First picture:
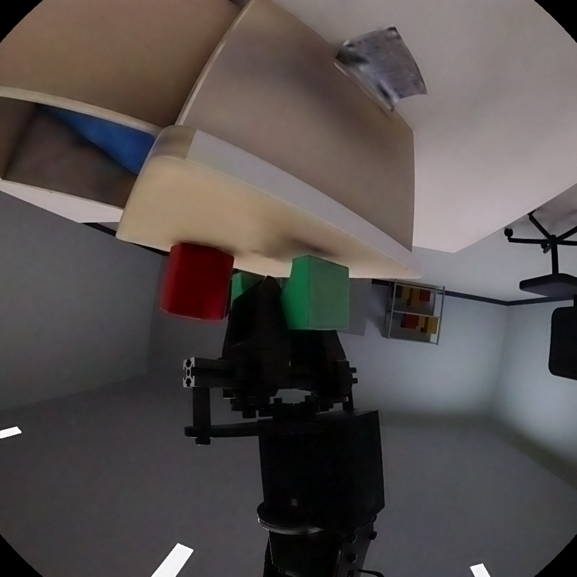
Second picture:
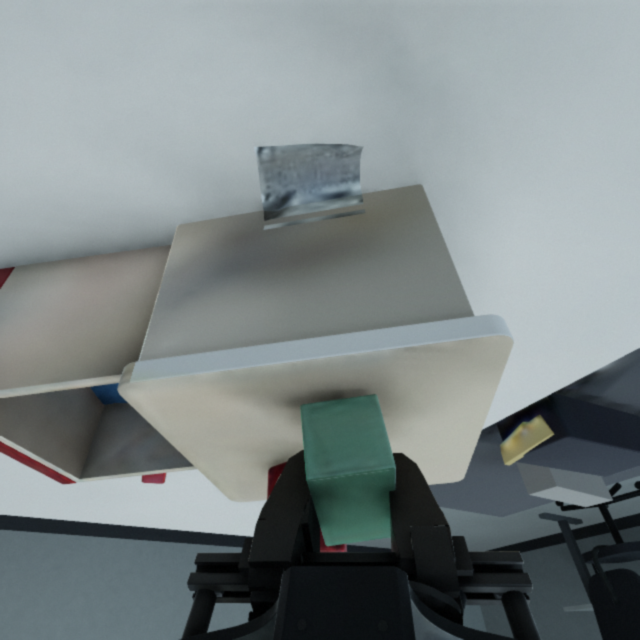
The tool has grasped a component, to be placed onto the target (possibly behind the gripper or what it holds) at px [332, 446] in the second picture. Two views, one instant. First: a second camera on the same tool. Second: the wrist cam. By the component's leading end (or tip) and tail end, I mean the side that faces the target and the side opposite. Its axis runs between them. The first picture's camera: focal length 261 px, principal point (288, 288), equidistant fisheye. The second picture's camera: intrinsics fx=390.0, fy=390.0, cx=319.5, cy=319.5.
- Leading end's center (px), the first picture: (285, 270)
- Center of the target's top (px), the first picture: (249, 252)
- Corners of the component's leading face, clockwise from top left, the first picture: (231, 273), (309, 253), (349, 266), (271, 280)
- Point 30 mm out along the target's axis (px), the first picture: (240, 303)
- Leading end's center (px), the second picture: (343, 439)
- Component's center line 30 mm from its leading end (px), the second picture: (354, 511)
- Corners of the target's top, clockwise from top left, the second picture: (103, 382), (528, 331), (462, 482), (232, 503)
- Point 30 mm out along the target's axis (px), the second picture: (337, 511)
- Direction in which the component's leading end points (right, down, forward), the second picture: [-0.09, -0.65, 0.76]
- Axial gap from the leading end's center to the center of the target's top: 9.2 mm
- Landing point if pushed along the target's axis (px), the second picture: (342, 420)
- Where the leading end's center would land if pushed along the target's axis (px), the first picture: (288, 253)
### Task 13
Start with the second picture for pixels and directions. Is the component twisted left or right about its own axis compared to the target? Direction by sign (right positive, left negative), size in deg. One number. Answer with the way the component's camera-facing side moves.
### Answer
2
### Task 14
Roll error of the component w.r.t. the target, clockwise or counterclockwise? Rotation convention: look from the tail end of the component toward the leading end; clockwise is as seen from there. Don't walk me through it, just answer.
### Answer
Clockwise
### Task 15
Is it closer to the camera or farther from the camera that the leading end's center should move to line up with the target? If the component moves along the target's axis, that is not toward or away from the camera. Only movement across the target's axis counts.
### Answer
Farther
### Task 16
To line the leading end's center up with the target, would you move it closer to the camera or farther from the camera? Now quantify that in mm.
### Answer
Farther, 27.6 mm
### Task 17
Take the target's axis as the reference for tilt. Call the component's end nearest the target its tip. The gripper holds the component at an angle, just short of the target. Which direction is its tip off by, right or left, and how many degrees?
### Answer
Left, 3 degrees
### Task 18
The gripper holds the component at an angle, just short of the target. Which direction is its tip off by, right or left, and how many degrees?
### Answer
Left, 3 degrees
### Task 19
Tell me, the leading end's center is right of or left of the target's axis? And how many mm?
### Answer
Right, 5.5 mm
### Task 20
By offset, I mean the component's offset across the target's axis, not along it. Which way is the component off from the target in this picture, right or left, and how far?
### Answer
Right, 5.5 mm
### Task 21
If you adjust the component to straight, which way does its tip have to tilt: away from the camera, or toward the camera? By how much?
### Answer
Toward the camera, 8 degrees
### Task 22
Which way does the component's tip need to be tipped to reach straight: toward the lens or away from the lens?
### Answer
Toward the lens, by 8°.
